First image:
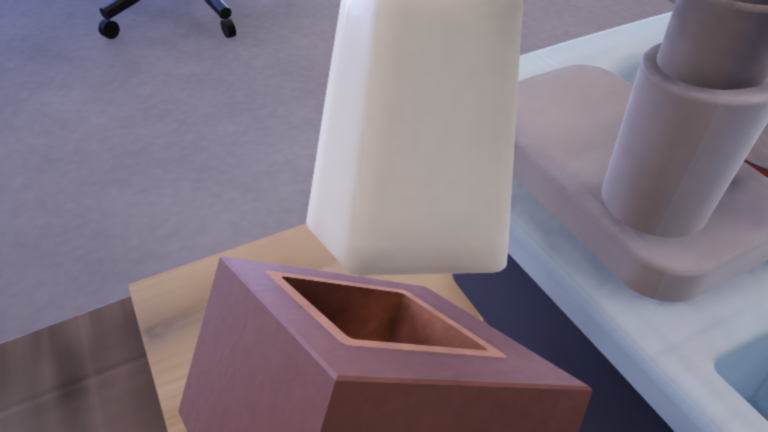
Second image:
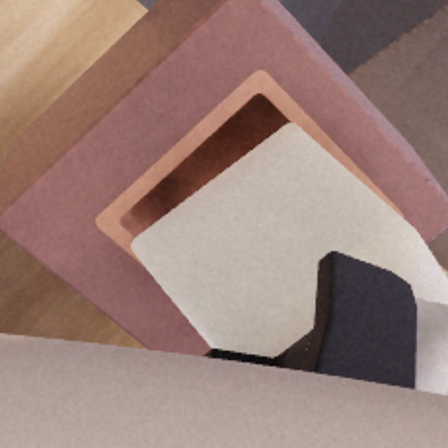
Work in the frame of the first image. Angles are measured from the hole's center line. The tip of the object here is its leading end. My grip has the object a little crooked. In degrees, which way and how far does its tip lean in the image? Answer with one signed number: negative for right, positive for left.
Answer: -10°
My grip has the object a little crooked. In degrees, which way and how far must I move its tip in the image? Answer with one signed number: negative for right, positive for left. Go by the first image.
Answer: 10°
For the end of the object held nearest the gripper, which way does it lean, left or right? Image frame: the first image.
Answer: left
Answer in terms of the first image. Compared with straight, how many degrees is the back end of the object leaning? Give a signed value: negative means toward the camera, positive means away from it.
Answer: -7°
